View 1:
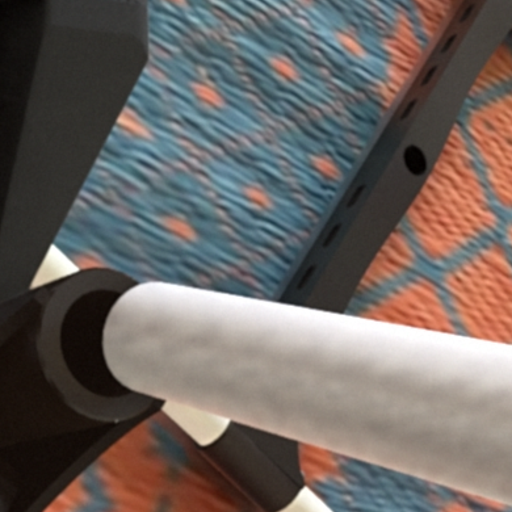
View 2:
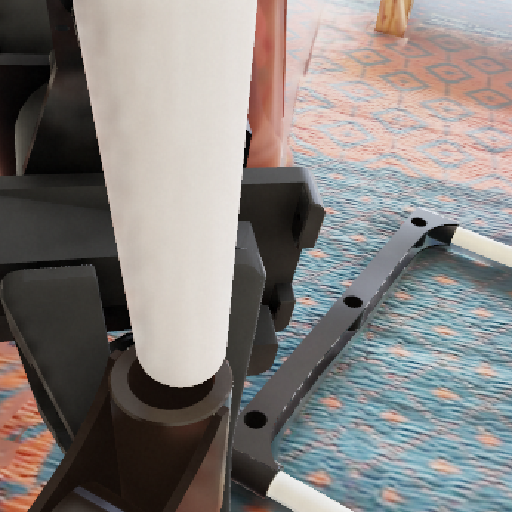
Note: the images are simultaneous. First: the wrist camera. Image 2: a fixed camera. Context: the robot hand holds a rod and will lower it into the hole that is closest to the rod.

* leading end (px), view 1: (152, 337)
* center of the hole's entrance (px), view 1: (108, 343)
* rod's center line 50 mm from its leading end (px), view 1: (440, 407)
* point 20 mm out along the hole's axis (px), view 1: (204, 313)
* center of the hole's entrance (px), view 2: (171, 376)
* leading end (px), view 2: (181, 346)
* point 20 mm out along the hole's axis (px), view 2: (171, 279)
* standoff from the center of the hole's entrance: 7 mm
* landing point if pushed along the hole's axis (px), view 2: (181, 378)
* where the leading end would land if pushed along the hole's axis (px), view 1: (119, 347)
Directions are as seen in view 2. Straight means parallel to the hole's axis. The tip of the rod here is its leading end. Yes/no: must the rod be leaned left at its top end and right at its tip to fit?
no
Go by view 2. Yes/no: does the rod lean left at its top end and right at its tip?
yes
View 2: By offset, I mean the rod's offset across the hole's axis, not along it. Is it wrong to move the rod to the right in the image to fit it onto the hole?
Yes
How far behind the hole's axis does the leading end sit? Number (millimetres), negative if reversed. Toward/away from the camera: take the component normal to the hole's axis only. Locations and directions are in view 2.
0
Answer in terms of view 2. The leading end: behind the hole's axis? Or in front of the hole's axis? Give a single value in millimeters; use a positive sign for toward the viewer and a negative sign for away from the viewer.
0
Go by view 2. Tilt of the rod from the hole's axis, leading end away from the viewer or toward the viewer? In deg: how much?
away, 17°
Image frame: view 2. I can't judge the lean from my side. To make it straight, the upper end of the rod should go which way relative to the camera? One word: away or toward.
away
